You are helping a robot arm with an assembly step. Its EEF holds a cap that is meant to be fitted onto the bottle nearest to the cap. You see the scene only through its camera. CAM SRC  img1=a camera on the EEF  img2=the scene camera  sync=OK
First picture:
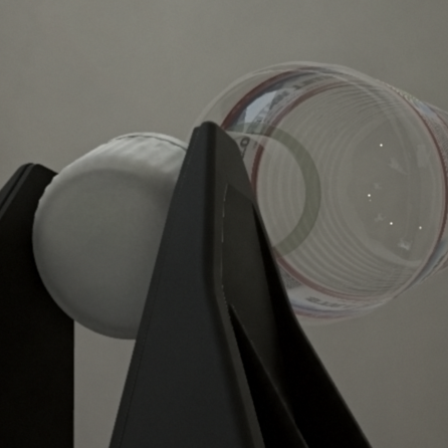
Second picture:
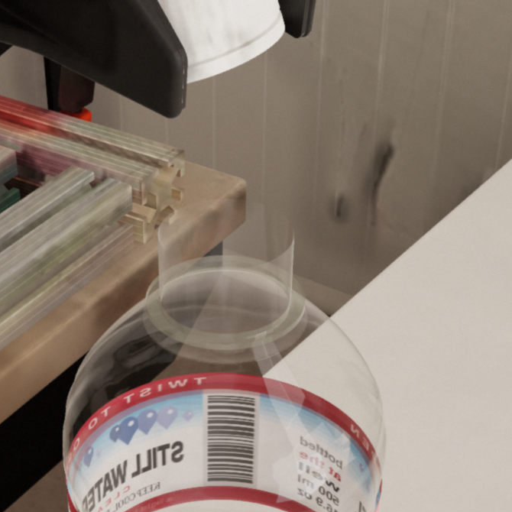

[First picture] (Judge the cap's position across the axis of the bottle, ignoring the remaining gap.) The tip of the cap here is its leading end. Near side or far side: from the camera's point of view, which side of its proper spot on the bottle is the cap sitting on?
Near side
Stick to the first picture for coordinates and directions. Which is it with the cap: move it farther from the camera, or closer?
Move it farther from the camera, 2 mm.
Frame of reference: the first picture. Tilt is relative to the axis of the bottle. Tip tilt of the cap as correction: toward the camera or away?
As correction, the tip should be tilted 10° toward the camera.
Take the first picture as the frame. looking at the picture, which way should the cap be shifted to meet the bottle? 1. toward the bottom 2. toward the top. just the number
2
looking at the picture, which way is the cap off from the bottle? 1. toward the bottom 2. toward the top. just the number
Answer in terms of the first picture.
1
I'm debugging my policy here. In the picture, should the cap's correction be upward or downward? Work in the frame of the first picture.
Upward
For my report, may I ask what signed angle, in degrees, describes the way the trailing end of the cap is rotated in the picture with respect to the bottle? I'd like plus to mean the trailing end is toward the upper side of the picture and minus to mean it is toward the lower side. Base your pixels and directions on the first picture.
-15°
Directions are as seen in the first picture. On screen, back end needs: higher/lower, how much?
Higher, 15°
